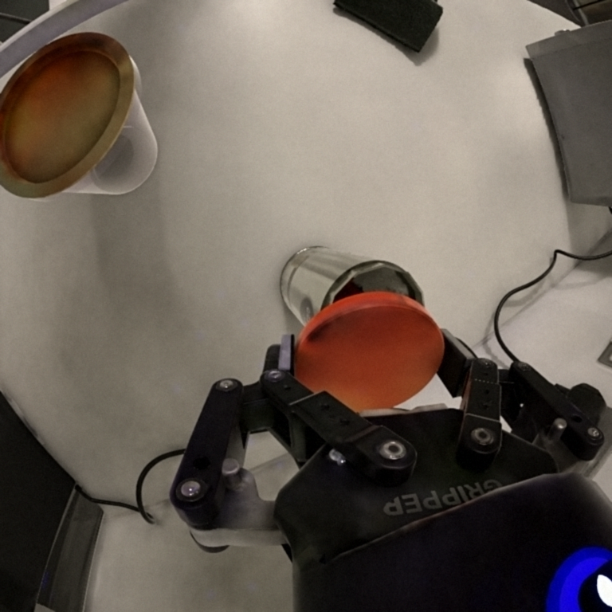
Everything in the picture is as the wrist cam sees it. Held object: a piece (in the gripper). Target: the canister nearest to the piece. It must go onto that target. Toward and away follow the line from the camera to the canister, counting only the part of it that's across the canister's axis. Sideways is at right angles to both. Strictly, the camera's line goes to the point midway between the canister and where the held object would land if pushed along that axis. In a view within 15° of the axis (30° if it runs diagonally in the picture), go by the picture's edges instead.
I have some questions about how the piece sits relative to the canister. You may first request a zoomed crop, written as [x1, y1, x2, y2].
[240, 110, 550, 420]
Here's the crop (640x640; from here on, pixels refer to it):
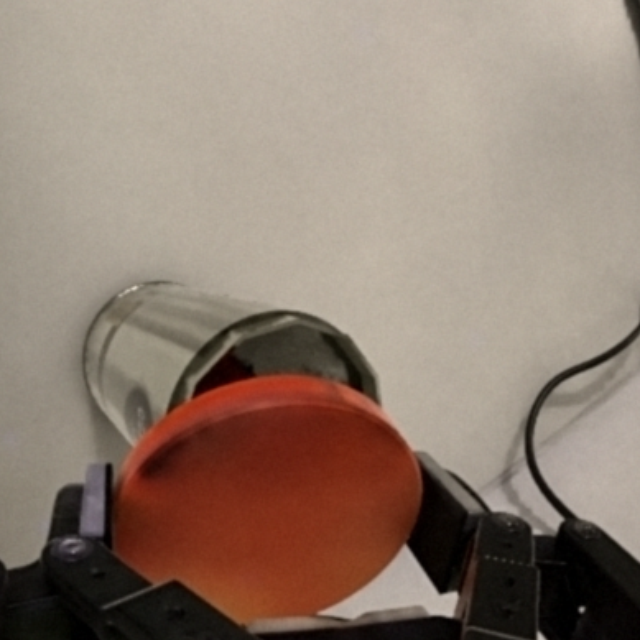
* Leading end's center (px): x=264, y=505
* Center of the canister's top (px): x=290, y=438
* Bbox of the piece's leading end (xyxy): [112, 375, 407, 600]
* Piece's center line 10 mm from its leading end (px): x=272, y=534
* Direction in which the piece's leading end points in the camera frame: [-0.03, -0.56, 0.83]
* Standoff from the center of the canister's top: 24.5 mm
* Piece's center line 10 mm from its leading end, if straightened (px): x=282, y=522
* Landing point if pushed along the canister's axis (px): x=226, y=472
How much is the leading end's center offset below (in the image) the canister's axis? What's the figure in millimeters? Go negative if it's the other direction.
18.7
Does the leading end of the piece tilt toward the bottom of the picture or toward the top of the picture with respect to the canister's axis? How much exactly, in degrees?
23° up
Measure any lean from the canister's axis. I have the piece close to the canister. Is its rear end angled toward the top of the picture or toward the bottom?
Bottom
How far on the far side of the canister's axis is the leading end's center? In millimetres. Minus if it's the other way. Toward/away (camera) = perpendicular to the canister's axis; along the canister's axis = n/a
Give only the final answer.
-10.8
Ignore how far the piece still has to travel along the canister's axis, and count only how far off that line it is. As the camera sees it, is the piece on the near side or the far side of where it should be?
the near side
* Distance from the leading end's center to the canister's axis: 21.6 mm
